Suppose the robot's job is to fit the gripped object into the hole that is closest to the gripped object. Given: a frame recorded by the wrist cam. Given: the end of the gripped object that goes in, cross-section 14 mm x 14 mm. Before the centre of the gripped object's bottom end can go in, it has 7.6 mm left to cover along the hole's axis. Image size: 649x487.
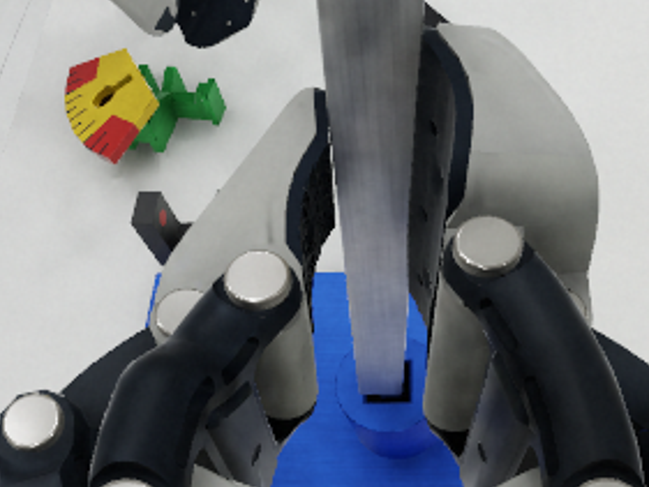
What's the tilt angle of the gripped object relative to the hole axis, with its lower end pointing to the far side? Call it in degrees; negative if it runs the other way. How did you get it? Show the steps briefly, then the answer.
If it were straight, the gripped object would be seen about 21° from end-on
It's seen about 18° from end-on
Its tail end leans 21 - 18 = 3° to the near side, so its lower end points to the far side
Final answer: 3

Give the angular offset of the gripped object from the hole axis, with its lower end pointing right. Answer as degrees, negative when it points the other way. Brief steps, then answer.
Lower end at (380, 374)
50 mm back along its center line: (379, 317)
If it were straight, that would be at (358, 313)
The difference has a component of 17.6 px right
At about 3.74 px/mm, that's 17.6 / 3.74 = 4.7 mm
Its tail end leans asin(4.7 / 50) = 5° that way, so its lower end points left
Final answer: -5

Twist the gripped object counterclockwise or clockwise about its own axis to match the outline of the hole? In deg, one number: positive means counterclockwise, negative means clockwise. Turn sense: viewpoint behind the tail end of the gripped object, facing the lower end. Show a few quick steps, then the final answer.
Across its lower end, its midline runs from (358, 375) to (401, 374)
Matched to the hole, that would run from (358, 374) to (401, 375)
So it's rolled about 2° counterclockwise
Final answer: -2

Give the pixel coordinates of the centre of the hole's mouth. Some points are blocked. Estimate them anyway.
(388, 381)

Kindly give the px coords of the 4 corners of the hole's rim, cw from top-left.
(366, 361), (410, 360), (410, 402), (364, 403)

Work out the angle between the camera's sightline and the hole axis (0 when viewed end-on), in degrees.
20 deg

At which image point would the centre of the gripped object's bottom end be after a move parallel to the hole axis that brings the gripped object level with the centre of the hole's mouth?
(382, 382)

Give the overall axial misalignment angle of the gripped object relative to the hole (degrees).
6 deg
